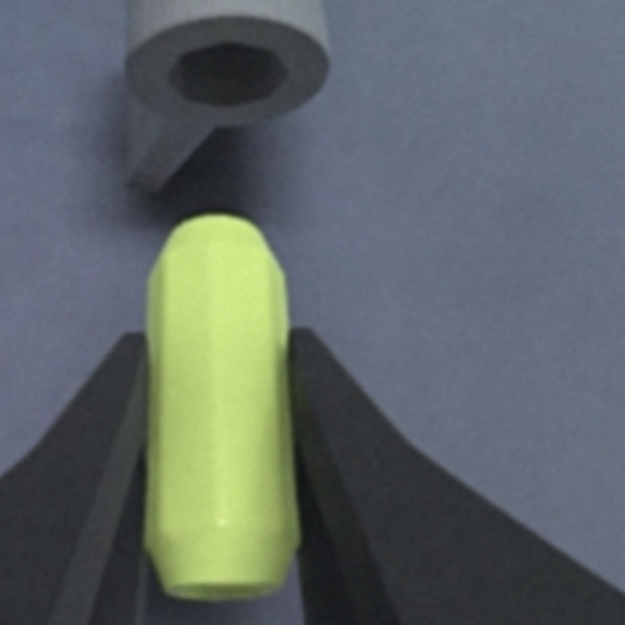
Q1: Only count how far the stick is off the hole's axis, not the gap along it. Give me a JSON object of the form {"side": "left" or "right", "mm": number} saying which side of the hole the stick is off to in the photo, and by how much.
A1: {"side": "left", "mm": 3}

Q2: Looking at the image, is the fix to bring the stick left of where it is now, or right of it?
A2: The fix is to bring it right.

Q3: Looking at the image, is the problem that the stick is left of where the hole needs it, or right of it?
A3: It's left of it.

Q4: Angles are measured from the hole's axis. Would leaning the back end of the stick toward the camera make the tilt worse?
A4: Yes

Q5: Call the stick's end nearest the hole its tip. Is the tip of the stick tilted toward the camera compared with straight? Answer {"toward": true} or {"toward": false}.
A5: {"toward": false}

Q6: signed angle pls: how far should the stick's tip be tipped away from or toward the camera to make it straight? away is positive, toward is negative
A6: -12°
